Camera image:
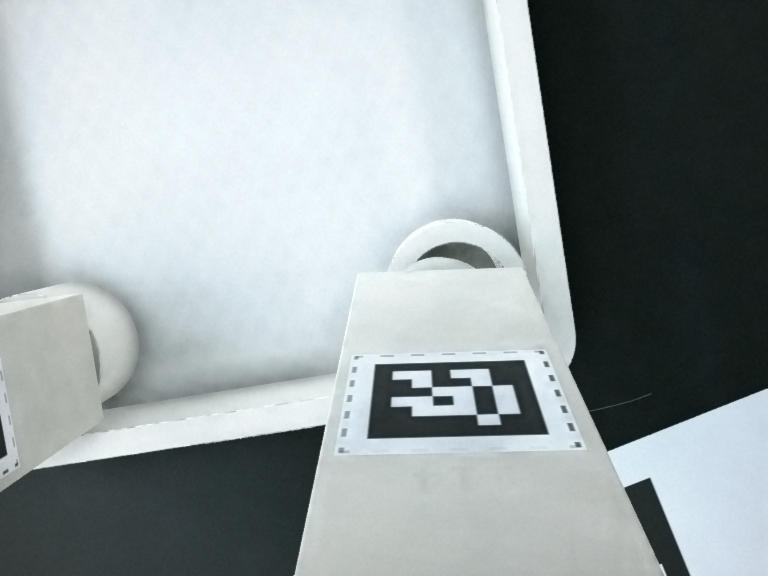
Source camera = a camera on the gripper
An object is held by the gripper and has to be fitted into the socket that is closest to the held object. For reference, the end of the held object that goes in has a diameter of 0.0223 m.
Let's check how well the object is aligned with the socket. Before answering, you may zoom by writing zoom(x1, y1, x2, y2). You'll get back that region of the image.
zoom(240, 200, 540, 500)
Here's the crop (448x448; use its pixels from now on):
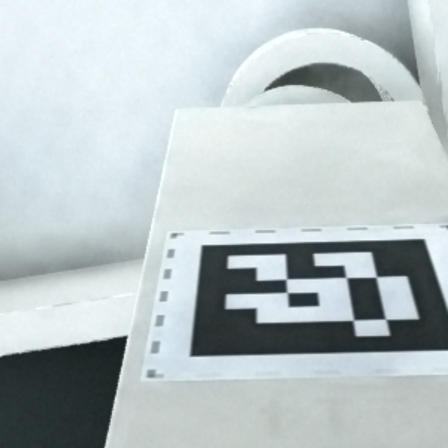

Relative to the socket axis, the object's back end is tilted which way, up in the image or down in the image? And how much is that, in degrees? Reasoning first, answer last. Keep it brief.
Leading end at (294,149)
50 mm back along its center line: (309,307)
If it were straight, that would be at (305,210)
The difference has a component of 99.0 px down in the image
At about 9.36 px/mm, that's 99.0 / 9.36 = 10.6 mm
Its back end leans asin(10.6 / 50) = 12° that way, so its leading end points up in the image
Answer: Down, 12°

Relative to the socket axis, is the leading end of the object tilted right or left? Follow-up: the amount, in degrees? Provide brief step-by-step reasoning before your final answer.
Leading end at (294,149)
50 mm back along its center line: (309,307)
If it were straight, that would be at (305,210)
The difference has a component of 5.8 px right
At about 9.56 px/mm, that's 5.8 / 9.56 = 0.6 mm
Its back end leans asin(0.6 / 50) = 1° that way, so its leading end points left
Answer: Left, 1°
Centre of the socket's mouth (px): (323,144)
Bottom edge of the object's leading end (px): (293,212)

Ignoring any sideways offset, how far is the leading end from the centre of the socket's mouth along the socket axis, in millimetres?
Unclear from nearly end-on: probably 2 to 20 mm. A look from the side would settle it.
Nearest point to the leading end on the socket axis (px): (324,148)
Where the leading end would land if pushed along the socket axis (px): (293,145)
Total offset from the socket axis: 4.4 mm
